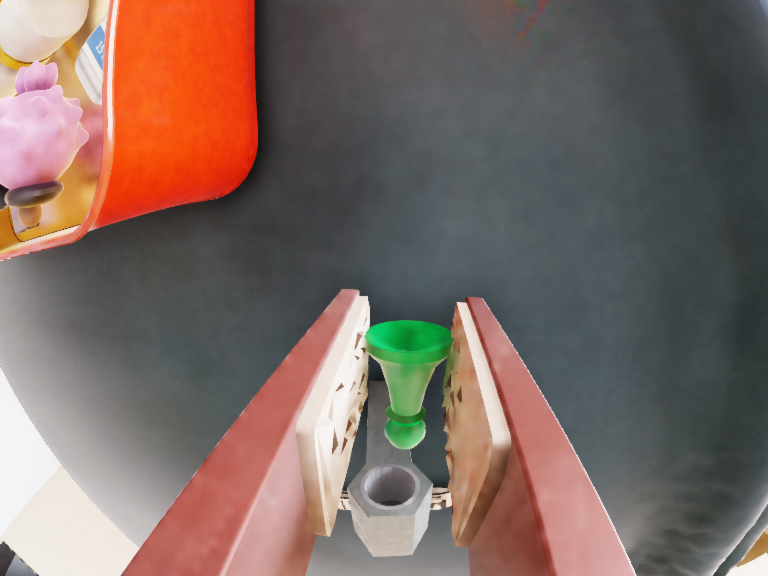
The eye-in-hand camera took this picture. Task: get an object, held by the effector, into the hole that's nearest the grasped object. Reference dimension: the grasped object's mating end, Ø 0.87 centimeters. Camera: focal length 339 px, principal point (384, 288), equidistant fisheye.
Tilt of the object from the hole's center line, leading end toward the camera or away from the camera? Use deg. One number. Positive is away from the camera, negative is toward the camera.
-7

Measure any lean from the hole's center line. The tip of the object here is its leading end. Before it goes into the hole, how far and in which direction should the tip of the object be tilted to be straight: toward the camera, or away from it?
7° away from the camera

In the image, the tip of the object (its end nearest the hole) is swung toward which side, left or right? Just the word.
left

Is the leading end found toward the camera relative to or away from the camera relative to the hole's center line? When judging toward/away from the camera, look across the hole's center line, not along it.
away

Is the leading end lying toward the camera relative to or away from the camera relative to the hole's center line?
away
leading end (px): (404, 443)
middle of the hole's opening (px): (390, 485)
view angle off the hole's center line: 36 degrees
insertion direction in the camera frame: [0.02, 0.94, 0.35]
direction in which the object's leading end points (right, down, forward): [-0.01, 0.97, 0.23]
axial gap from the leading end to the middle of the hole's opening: 12 mm
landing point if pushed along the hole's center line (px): (403, 476)
